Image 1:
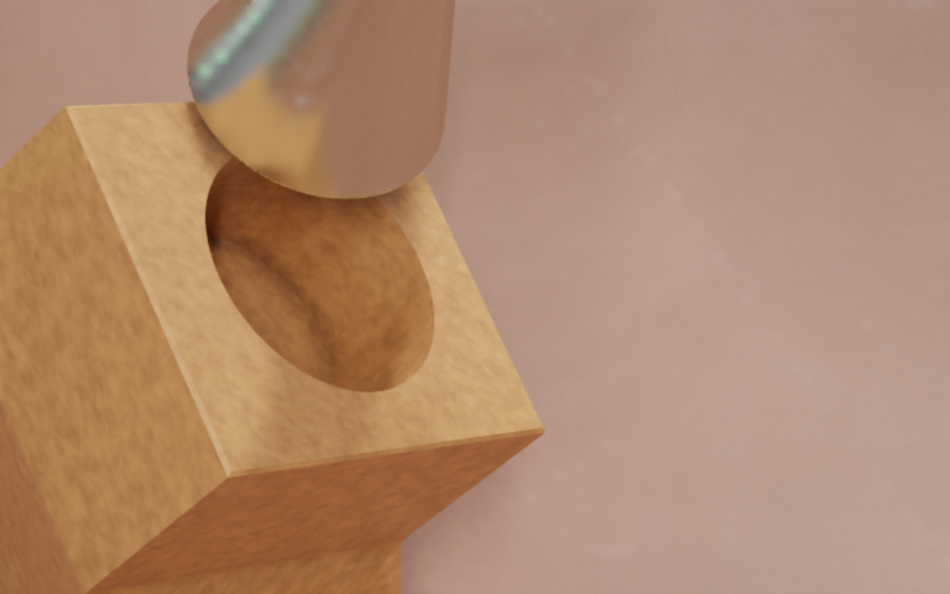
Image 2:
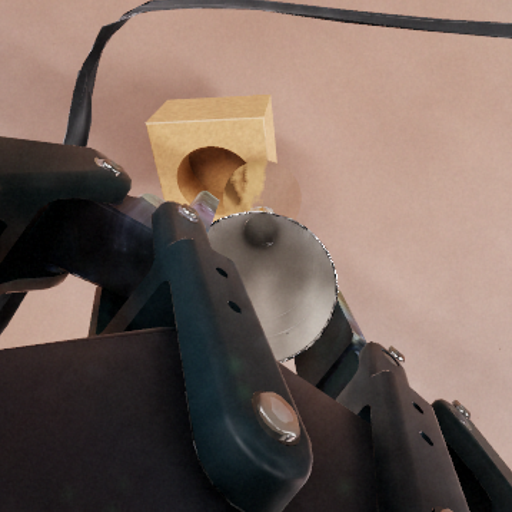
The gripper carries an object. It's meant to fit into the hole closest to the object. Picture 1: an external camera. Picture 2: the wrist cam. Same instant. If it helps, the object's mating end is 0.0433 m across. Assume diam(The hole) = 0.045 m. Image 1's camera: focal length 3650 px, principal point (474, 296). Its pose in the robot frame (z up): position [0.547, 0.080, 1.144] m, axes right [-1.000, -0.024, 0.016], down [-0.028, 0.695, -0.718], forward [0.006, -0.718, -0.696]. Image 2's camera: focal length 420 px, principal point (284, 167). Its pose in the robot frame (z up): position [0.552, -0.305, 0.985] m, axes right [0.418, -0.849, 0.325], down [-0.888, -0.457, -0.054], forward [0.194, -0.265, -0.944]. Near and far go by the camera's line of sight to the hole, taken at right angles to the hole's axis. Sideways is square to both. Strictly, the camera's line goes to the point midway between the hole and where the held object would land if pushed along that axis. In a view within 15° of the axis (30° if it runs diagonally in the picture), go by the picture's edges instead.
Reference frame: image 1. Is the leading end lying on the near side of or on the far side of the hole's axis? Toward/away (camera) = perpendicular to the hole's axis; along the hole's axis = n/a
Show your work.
Image 1: leading end at (316, 89), hole at (322, 267)
Image 2: leading end at (262, 198), hole at (215, 182)
Let g be the gap along the axis, d the offset away from image 1's camera, and s the offset downward in image 1
s ≈ -21.9 mm
In image 1 it looks 17.9 mm out along the axis: 0.78 g + 0.63 d + 0.02 s = 17.9
In image 2 it looks 27.4 mm across the axis (right is positive): 0.81 d - 0.59 s = 27.4
Solving: g = 9.1 mm, d = 17.9 mm
Answer: far side
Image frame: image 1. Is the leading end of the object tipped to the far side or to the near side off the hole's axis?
far side
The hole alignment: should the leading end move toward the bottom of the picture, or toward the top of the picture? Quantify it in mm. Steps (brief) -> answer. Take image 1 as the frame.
Leading end at (316, 89), hole at (322, 267)
Gap along the axis ≈ 8.9 mm
Pushed straight in, it lands at (284, 118)
Its miss has a component of 136.9 px toward the top of the picture
Scale that way ≈ 6.24 px/mm
Offset = 136.9 / 6.24 = 21.9 mm
Answer: down, 21.9 mm
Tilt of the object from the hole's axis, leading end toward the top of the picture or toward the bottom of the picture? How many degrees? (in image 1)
down, 14°
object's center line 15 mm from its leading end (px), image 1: (344, 32)
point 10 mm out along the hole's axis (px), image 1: (359, 235)
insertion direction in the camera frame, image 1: [-0.62, 0.50, 0.61]
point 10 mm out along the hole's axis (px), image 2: (211, 190)
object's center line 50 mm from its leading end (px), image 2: (260, 224)
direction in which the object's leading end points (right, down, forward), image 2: [-0.04, -0.16, 0.99]
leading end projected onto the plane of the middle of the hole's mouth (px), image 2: (264, 190)
